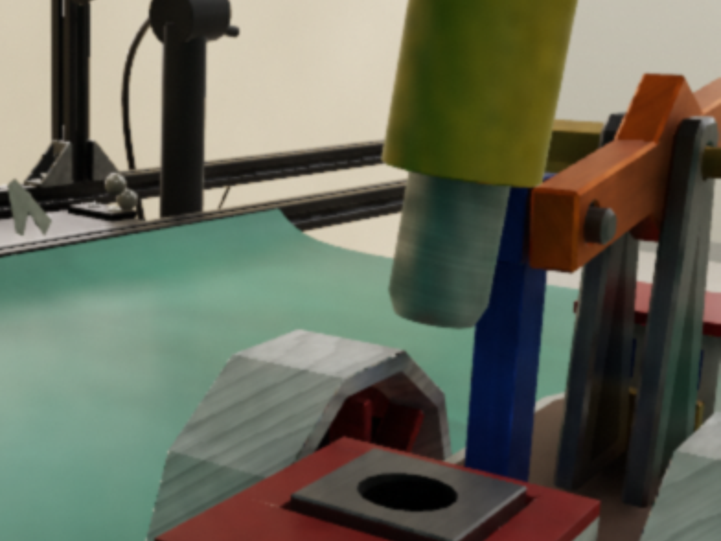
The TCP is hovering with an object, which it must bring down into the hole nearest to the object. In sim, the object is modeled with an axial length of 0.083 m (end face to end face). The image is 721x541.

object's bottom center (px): (434, 317)
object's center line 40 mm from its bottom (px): (485, 34)
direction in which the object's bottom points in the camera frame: [-0.12, 0.97, 0.22]
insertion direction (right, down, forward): [-0.01, 0.97, 0.23]

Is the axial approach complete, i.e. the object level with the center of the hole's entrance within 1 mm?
no
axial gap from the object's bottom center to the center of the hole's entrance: 2.7 cm
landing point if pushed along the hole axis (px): (422, 493)

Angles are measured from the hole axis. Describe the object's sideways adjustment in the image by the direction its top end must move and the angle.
Left, 6°

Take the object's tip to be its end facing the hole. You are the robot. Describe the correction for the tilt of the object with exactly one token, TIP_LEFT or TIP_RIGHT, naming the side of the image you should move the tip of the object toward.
TIP_RIGHT

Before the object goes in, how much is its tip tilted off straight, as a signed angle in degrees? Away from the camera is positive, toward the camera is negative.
-2°
